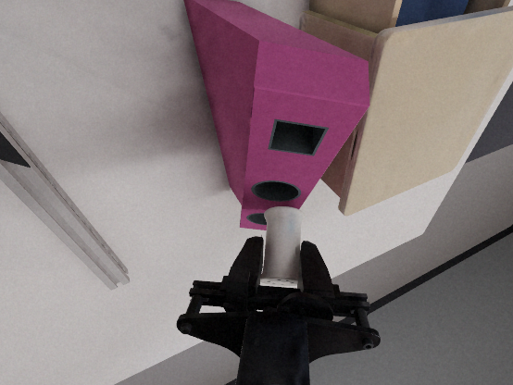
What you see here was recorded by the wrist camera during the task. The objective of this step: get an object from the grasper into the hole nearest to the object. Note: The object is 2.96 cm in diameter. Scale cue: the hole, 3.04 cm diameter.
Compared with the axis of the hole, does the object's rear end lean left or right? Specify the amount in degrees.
Right, 1 degree
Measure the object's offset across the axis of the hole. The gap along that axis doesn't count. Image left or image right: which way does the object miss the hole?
Image right
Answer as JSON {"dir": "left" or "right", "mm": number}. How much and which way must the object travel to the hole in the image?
{"dir": "left", "mm": 7.1}
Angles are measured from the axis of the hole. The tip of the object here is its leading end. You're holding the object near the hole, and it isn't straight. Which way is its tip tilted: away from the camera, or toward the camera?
away
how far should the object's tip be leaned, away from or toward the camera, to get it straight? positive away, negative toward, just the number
-3°
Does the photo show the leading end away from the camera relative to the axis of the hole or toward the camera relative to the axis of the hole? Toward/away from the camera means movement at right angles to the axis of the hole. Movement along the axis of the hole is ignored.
Away
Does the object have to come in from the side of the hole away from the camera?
Yes
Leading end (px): [284, 214]
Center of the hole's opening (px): [276, 191]
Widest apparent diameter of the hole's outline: 45 px
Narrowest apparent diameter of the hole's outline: 18 px
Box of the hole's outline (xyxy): [253, 181, 298, 200]
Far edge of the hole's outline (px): [275, 200]
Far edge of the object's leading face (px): [283, 221]
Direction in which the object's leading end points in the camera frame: [0.07, -0.92, 0.38]
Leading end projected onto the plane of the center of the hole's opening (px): [285, 202]
